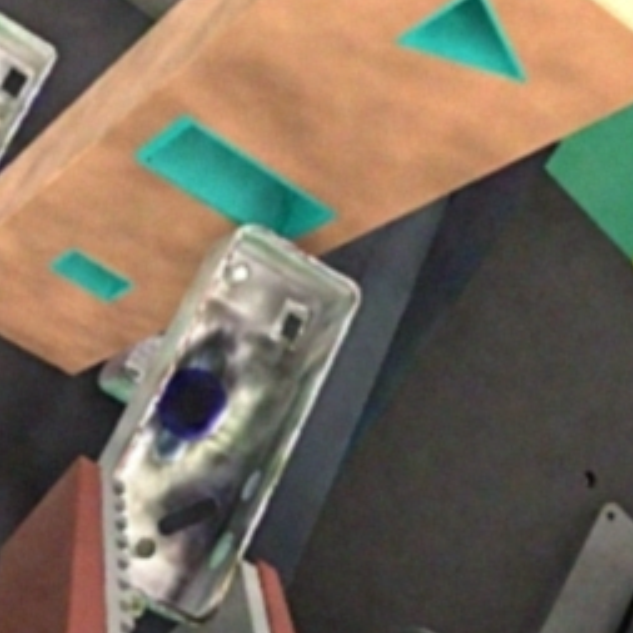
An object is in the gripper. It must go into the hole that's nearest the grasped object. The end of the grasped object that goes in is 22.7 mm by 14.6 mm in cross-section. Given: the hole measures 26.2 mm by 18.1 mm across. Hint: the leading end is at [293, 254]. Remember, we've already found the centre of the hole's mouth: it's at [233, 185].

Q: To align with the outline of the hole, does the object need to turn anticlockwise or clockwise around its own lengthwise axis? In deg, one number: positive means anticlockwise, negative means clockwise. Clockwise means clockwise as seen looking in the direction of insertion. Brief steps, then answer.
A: Across its leading end, its midline runs from [240, 223] to [344, 285]
Matched to the hole, that would run from [243, 222] to [342, 286]
So it's rolled about 6° anticlockwise
So: -6

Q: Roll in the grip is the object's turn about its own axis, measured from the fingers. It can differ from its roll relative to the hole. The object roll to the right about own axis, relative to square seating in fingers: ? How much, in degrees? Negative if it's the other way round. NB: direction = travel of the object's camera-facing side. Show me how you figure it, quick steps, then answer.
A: Across its leading end, its midline runs from [240, 223] to [344, 285]
Square in the fingers, that would run from [245, 221] to [340, 286]
So it's rolled about 9° to the left
So: -9

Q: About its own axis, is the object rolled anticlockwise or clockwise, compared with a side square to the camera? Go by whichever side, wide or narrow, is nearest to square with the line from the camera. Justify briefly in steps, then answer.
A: Across its leading end, its midline runs from [240, 223] to [344, 285]
Square to the camera, that would run from [237, 227] to [349, 282]
So it's rolled about 14° clockwise
So: clockwise

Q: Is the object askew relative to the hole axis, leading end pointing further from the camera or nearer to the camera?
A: nearer

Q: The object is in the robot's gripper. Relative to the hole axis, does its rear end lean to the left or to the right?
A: left

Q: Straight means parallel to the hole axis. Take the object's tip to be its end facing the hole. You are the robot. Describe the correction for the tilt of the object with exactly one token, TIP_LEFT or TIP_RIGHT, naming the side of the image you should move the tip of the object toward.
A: TIP_LEFT
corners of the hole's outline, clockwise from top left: [144, 160], [191, 124], [325, 211], [271, 240]
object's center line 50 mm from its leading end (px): [149, 545]
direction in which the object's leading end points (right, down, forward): [0.42, -0.83, 0.36]
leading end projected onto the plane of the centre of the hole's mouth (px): [309, 216]
